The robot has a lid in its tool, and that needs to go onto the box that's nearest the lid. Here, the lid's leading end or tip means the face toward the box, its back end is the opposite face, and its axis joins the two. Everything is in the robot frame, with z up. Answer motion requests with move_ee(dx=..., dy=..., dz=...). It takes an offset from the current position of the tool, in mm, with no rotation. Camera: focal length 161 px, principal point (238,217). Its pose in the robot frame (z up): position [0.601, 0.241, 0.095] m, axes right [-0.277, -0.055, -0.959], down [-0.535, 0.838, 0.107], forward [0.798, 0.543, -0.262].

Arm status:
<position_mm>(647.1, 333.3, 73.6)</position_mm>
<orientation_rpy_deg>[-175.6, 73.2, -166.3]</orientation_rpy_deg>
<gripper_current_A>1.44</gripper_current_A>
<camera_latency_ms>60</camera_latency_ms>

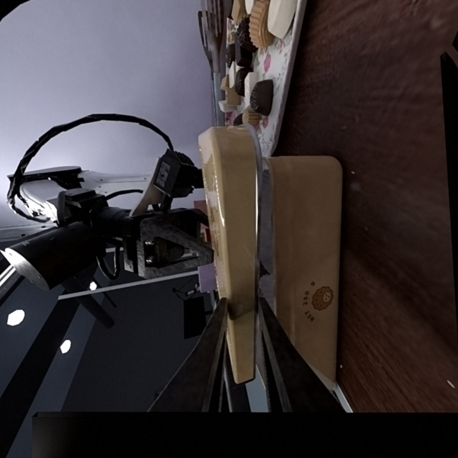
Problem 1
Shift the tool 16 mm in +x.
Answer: move_ee(dx=16.0, dy=0.0, dz=0.0)
